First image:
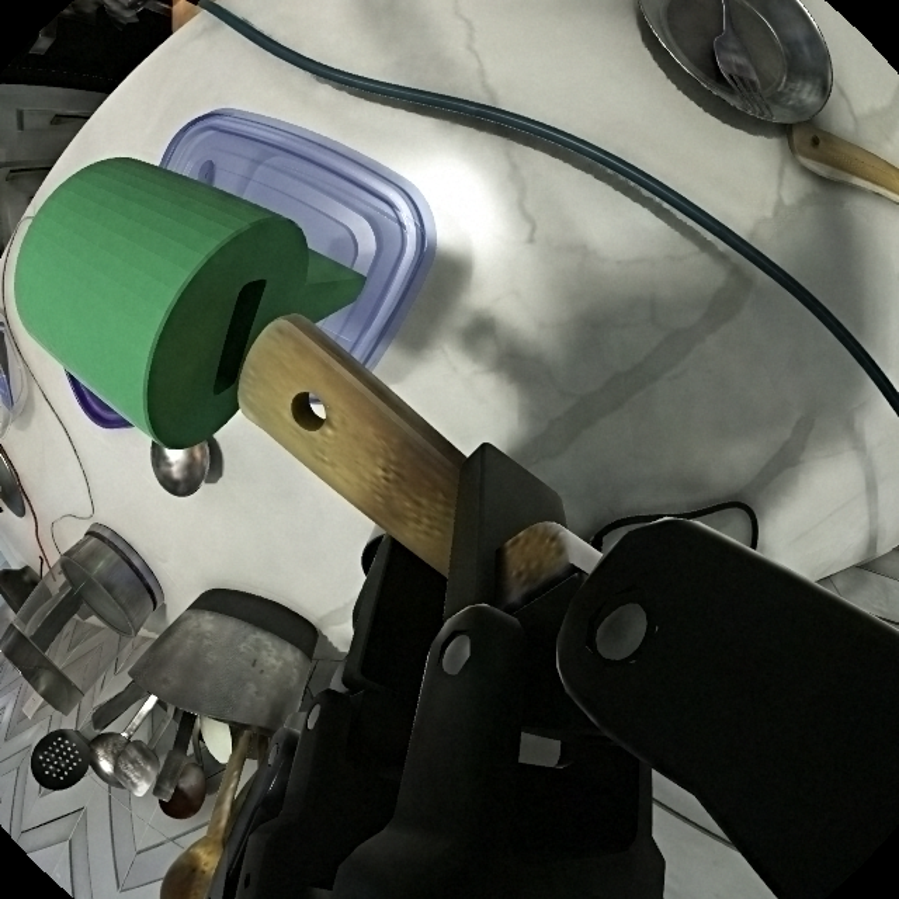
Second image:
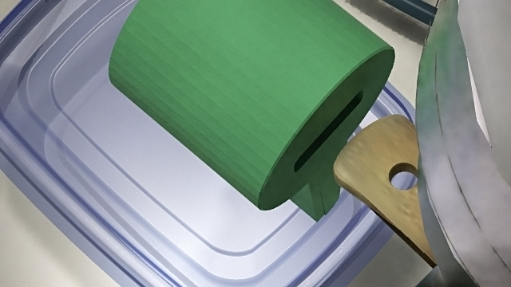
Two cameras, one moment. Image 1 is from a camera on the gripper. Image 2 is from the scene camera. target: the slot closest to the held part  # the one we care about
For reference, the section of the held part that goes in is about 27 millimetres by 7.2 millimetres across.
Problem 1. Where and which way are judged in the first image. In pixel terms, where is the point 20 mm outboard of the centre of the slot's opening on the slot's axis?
[304, 378]
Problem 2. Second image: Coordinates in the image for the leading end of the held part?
[357, 136]
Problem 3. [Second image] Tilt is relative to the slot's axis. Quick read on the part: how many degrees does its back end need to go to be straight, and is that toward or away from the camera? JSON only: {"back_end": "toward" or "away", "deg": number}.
{"back_end": "away", "deg": 8}
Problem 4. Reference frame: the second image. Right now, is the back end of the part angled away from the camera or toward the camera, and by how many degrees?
Toward the camera, 8 degrees
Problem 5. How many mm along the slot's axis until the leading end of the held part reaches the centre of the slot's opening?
8 mm
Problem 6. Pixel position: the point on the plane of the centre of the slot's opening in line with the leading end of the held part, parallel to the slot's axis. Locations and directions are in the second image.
[334, 118]
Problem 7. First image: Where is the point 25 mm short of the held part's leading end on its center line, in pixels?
[337, 425]
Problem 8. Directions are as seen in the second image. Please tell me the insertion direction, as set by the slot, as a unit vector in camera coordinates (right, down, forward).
[-0.75, -0.62, 0.24]
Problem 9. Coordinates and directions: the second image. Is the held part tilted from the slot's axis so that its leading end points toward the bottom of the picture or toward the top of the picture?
Up
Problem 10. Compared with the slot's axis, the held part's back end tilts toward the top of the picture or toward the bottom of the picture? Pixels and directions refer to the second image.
Down
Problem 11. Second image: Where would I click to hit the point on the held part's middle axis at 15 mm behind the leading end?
[393, 171]
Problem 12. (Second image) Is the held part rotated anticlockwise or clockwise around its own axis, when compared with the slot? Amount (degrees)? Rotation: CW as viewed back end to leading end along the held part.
0°
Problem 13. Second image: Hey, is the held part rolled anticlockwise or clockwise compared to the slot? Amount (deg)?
0°
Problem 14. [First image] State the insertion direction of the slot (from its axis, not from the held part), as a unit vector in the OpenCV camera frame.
[-0.86, -0.49, -0.13]
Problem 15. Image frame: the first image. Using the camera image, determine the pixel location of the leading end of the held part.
[253, 352]
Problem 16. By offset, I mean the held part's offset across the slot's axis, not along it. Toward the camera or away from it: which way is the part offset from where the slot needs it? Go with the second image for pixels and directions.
Toward
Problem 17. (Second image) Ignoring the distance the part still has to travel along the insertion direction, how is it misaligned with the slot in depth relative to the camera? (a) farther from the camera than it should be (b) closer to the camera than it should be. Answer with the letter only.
b
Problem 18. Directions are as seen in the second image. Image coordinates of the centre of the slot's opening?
[328, 131]
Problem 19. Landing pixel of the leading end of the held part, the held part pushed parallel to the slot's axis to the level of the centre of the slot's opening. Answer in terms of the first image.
[225, 335]
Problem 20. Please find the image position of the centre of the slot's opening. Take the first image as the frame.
[237, 339]
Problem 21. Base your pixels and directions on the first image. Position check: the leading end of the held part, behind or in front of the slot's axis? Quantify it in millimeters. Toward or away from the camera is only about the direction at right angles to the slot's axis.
6 mm in front
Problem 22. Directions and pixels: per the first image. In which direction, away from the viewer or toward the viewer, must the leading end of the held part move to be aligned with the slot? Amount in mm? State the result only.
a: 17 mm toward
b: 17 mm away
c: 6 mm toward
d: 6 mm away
d
